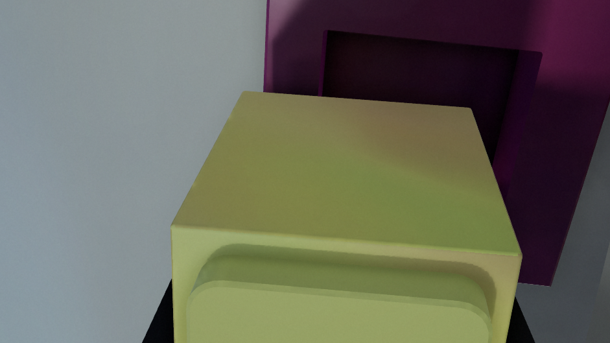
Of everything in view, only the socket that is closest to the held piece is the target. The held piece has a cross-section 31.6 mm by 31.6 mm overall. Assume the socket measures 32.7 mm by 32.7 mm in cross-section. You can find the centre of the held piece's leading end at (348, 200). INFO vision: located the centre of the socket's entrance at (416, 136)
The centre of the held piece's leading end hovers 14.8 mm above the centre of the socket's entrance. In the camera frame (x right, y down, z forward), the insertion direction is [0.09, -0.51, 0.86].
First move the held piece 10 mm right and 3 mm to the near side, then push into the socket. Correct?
Not yet. Tilt the held piece's rear end 7° to the far side, pivoting on its leading end. Then make that move, and guide it straight in.
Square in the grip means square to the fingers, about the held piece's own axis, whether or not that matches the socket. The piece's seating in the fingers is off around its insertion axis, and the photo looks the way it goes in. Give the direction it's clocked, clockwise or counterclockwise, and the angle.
clockwise, 8°
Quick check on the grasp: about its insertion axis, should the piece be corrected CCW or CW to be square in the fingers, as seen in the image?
CCW
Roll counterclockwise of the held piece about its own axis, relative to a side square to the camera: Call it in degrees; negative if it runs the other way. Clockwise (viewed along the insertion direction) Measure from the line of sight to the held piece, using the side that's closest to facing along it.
0
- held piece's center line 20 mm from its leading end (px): (342, 276)
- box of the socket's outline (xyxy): [308, 29, 543, 229]
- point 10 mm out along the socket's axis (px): (418, 169)
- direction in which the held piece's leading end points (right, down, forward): [0.07, -0.40, 0.91]
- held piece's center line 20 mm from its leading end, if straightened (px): (339, 293)
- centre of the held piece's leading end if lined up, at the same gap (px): (419, 186)
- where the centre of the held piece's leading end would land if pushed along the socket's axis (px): (352, 149)
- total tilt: 7°
